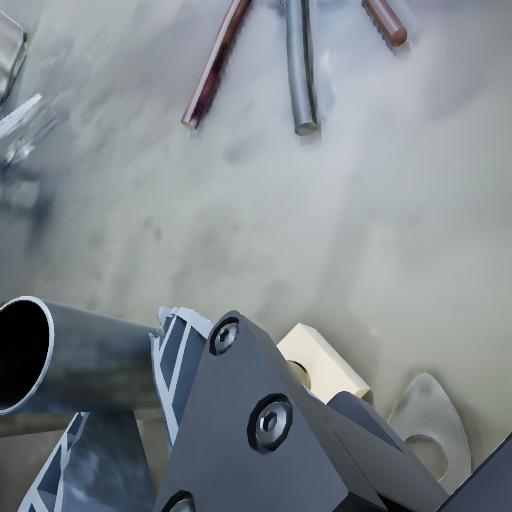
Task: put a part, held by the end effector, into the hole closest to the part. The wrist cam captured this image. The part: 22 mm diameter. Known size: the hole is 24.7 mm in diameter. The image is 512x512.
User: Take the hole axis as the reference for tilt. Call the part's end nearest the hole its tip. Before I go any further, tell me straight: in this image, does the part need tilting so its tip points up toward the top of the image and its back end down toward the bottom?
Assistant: Yes
